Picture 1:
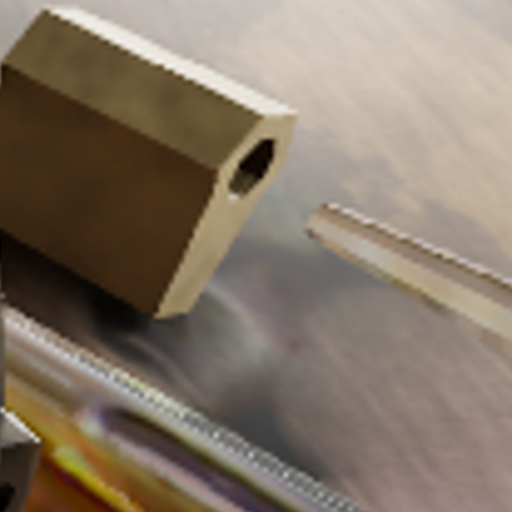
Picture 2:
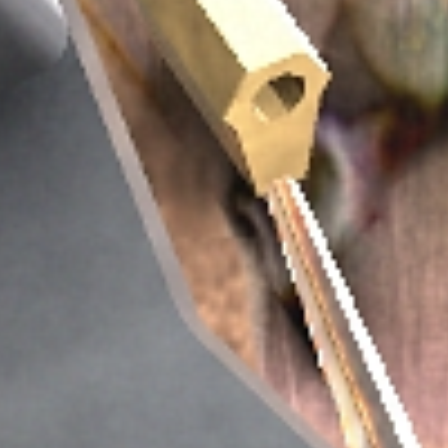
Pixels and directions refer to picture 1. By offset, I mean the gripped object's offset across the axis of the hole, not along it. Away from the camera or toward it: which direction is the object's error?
Toward the camera.

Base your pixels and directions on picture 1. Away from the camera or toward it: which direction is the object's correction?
Away from the camera.

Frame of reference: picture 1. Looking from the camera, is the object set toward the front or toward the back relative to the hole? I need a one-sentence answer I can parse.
It is set toward the front.

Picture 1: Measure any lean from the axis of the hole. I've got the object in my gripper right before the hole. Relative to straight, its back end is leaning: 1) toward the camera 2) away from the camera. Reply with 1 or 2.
1

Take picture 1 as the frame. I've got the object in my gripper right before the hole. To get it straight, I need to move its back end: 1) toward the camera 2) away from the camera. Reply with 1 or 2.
2

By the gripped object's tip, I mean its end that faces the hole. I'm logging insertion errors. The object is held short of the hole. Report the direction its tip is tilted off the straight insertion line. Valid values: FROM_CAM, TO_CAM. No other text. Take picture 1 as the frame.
FROM_CAM

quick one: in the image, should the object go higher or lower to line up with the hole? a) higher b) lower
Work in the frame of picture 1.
a
